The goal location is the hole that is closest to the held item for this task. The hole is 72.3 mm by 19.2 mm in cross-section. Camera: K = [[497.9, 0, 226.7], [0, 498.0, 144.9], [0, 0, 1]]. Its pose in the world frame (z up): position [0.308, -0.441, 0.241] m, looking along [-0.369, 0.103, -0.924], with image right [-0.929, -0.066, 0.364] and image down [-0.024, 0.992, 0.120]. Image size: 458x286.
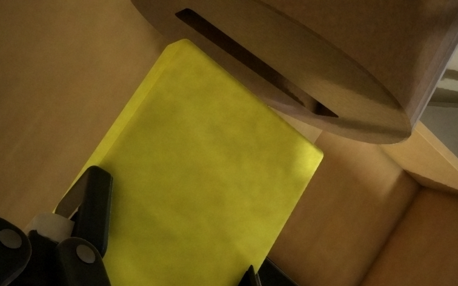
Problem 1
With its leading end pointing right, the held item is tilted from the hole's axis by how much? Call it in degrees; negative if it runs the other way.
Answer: 2
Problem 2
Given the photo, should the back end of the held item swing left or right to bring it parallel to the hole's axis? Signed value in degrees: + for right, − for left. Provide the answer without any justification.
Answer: 2
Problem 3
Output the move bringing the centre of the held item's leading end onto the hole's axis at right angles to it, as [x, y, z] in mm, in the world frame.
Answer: [2.5, -1.3, -1.1]
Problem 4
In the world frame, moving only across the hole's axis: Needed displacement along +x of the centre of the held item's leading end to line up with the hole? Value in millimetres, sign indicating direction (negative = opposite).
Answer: 2.5
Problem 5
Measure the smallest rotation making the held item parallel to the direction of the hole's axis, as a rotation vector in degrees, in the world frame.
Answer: [-5, 3, 5]
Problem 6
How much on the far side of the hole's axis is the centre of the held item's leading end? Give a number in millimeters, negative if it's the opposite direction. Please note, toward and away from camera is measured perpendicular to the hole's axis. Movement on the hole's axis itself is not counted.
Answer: 0.0
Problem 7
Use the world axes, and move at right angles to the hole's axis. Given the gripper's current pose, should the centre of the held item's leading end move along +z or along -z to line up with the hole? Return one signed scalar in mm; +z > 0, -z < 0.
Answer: -1.1
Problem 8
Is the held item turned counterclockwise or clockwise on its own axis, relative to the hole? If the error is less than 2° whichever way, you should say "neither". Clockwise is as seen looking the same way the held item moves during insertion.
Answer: neither
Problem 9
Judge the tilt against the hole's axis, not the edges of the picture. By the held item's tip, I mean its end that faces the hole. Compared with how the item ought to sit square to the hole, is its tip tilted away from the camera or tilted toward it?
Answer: Away from the camera
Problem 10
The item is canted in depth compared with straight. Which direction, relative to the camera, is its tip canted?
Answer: Away from the camera
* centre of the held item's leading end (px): (250, 99)
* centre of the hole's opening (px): (259, 67)
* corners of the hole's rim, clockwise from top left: (172, 14), (188, 7), (341, 118), (315, 114)
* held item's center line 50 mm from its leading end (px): (178, 214)
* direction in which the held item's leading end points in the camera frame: [0.52, -0.83, 0.20]
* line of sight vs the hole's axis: 76°
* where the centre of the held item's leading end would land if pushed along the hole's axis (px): (266, 71)
